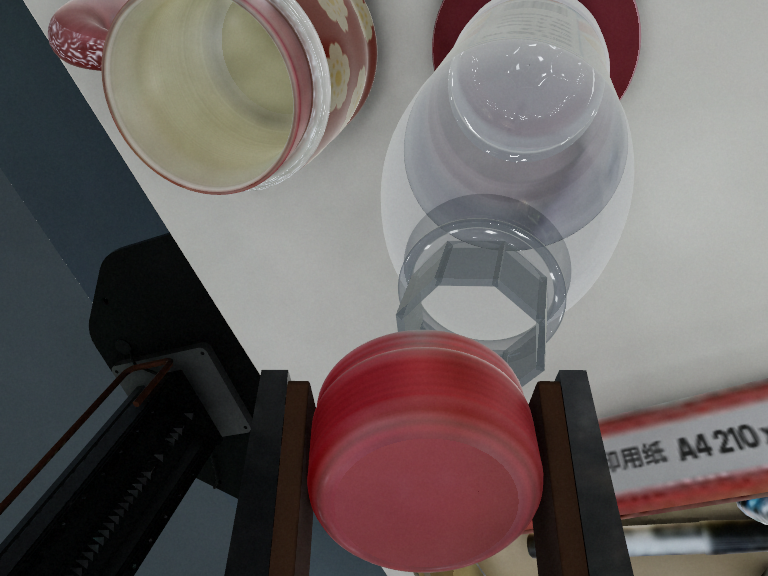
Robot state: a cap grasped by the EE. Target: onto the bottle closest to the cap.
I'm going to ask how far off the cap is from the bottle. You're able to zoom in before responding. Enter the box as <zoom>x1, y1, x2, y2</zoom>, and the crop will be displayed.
<zoom>260, 186, 650, 576</zoom>
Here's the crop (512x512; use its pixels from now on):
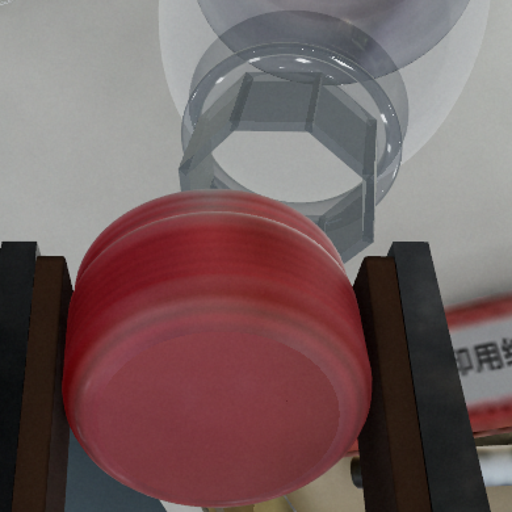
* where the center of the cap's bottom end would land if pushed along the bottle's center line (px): x=234, y=213
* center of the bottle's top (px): x=274, y=206

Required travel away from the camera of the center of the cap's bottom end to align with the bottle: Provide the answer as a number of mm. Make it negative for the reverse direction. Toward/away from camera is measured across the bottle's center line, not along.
-3
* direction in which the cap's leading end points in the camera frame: [0.01, -0.51, 0.86]
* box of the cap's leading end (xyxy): [75, 186, 347, 395]
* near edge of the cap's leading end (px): x=235, y=187
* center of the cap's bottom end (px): x=210, y=298
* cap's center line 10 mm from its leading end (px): x=214, y=361

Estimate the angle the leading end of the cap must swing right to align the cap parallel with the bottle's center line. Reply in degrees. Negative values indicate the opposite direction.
13

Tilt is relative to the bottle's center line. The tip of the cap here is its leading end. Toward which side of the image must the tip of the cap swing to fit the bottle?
Right
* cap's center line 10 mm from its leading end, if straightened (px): x=193, y=359
